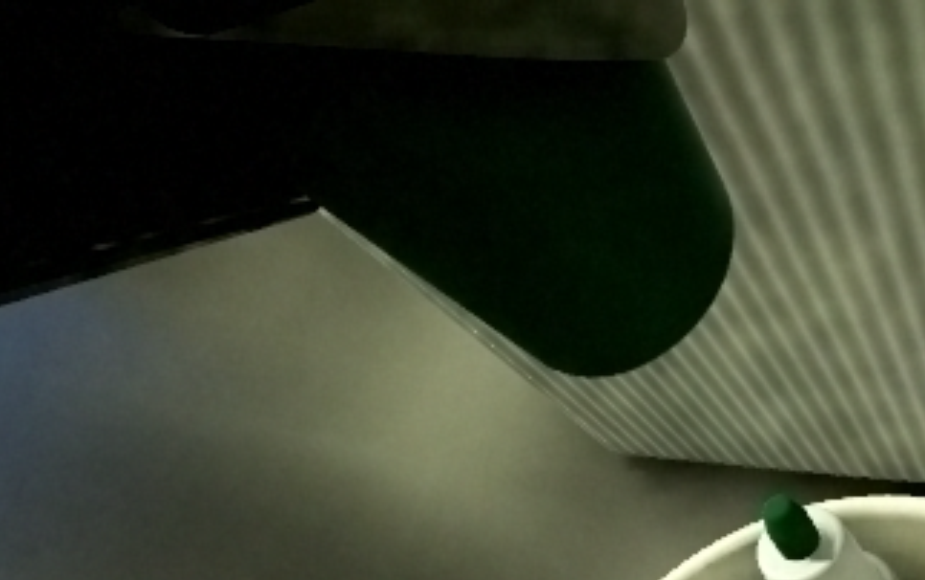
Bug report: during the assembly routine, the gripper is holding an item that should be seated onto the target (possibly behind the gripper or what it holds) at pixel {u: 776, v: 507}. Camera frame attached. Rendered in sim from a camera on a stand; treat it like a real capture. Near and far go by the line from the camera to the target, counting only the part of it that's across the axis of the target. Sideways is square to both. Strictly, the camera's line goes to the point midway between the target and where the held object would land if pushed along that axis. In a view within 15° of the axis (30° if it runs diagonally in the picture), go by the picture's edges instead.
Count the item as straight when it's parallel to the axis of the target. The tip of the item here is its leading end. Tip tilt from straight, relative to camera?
5° away from the camera.
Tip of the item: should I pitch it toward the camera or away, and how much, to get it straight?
Toward, 5°
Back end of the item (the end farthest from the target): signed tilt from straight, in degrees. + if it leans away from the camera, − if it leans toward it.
-5°
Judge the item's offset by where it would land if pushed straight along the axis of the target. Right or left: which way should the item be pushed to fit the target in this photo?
It should be pushed to the left.
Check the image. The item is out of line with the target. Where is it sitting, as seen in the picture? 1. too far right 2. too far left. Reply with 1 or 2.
1
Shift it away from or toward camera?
Away
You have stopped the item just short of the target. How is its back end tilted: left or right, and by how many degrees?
Left, 5°
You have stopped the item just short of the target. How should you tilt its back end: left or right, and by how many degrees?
Right, 5°
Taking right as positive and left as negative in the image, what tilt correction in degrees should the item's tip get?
-5°
